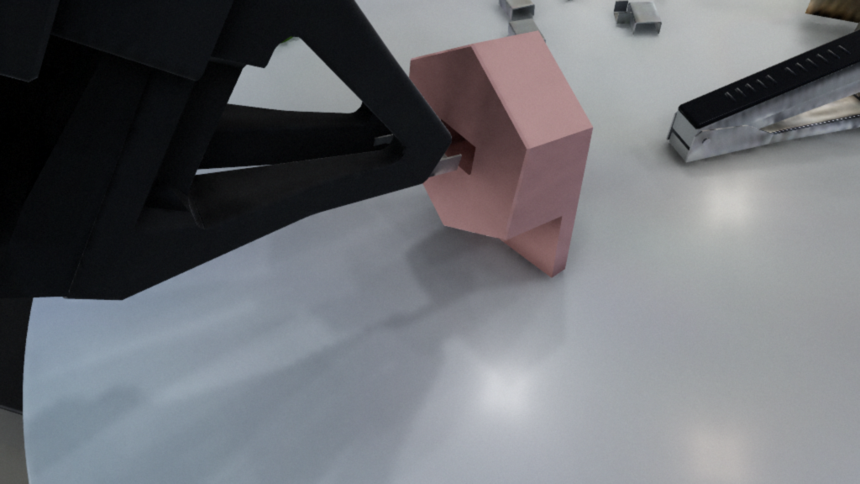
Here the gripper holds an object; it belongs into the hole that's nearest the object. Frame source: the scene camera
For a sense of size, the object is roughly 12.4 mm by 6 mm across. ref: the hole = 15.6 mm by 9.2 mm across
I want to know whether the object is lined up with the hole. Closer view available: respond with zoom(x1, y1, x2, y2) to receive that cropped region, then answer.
zoom(410, 90, 510, 190)
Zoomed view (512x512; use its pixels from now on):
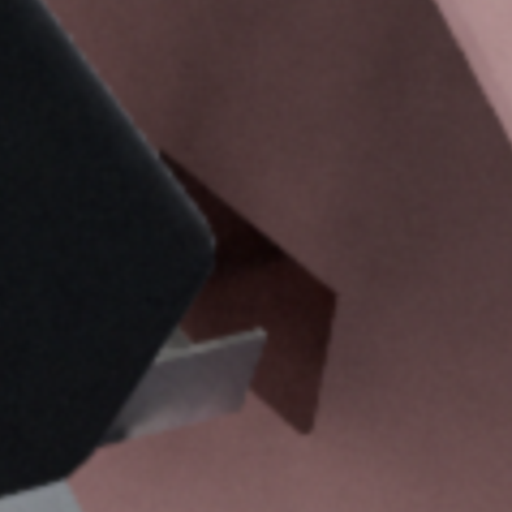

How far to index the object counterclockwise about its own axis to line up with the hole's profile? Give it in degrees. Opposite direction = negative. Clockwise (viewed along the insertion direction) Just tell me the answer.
11

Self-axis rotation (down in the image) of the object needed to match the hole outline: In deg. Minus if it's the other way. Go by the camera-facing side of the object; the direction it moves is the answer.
-11

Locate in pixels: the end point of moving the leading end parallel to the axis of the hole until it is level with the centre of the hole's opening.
[229, 284]

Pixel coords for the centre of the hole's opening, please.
[233, 293]

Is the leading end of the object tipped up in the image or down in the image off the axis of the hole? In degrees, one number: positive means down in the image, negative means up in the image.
3

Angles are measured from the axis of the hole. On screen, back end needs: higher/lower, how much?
Lower, 3°

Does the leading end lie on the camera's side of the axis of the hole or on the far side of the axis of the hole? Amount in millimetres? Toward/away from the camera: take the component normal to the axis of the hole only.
0 mm

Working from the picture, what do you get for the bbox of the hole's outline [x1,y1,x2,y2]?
[139, 146, 337, 443]

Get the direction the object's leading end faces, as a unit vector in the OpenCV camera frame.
[0.85, -0.27, 0.45]

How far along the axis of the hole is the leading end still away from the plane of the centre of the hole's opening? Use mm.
2 mm

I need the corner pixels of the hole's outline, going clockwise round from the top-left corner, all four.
[158, 146], [337, 294], [310, 443], [139, 292]
